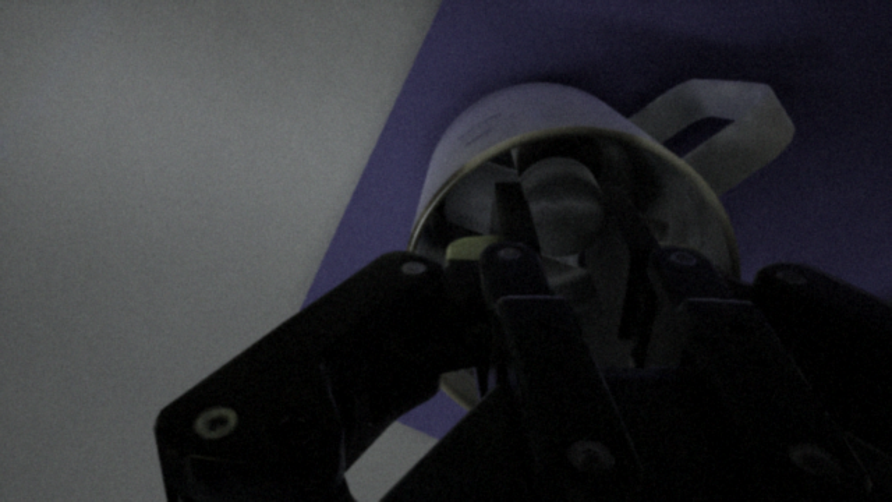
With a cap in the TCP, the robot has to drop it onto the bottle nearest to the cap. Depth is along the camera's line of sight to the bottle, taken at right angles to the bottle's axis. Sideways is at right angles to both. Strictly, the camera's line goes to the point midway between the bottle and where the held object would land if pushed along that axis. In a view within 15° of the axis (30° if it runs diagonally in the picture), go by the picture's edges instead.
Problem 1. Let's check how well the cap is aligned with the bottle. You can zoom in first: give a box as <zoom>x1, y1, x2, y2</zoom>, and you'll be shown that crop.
<zoom>460, 90, 620, 250</zoom>
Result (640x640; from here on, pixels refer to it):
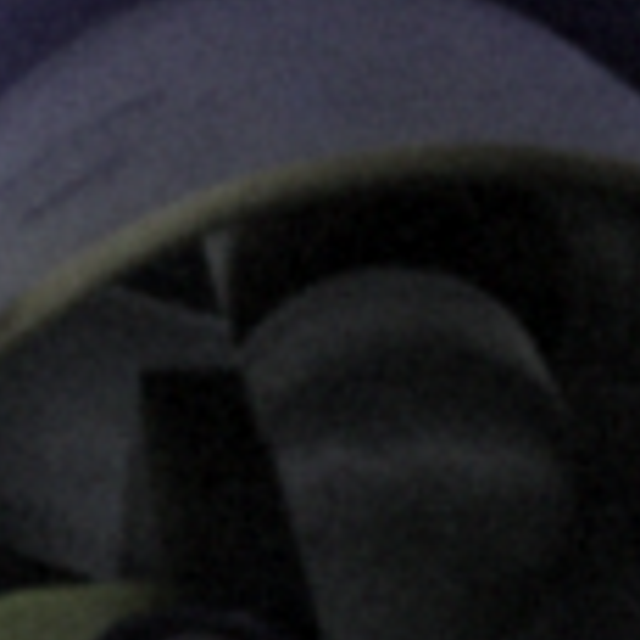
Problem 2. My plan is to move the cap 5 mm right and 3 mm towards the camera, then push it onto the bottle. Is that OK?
Not yet. Tilt the cap's rear end 9° towards the camera, pivoting on its leading end. Then make that move, and push it straight on.
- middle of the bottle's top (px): (417, 323)
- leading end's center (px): (379, 426)
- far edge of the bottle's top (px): (469, 429)
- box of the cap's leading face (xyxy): [211, 266, 548, 577]
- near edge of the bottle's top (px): (365, 213)
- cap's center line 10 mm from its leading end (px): (405, 493)
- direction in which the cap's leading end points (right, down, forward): [-0.01, -0.47, 0.88]
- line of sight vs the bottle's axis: 15°
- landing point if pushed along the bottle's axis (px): (365, 393)
